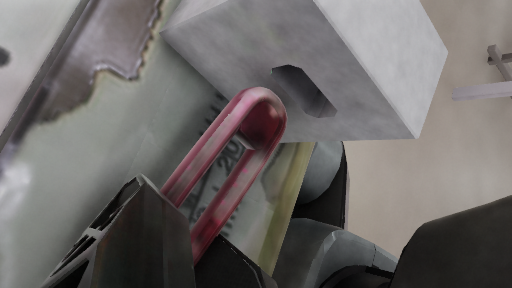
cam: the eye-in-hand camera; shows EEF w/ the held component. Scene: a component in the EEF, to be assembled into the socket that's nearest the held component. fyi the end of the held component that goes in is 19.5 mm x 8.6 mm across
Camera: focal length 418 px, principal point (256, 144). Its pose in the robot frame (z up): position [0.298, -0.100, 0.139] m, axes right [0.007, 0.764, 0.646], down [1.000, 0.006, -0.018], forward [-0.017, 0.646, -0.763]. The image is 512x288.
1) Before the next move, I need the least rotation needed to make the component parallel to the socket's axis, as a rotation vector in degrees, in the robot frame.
[-4, -6, 4]

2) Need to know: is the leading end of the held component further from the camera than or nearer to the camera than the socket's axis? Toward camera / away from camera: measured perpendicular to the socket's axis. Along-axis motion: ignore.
further

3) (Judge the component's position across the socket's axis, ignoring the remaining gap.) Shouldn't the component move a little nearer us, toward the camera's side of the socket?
Yes

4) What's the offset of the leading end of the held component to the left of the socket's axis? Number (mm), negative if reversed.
7.4

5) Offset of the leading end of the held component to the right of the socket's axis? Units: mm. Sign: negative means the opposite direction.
-7.4

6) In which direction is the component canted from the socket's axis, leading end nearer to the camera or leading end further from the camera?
nearer

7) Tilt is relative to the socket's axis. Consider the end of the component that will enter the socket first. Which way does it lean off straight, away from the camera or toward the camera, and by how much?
Toward the camera, 4°

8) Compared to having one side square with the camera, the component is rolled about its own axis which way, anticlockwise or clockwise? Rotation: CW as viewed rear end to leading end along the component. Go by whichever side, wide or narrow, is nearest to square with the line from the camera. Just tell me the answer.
clockwise

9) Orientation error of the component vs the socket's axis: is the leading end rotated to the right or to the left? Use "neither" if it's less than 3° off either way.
right

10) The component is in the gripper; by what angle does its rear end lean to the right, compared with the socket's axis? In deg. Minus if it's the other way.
-7
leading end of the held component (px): (273, 97)
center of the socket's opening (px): (304, 93)
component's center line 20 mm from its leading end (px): (235, 149)
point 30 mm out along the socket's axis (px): (260, 180)
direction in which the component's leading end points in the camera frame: [0.55, -0.77, 0.32]
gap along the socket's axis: 4.0 mm
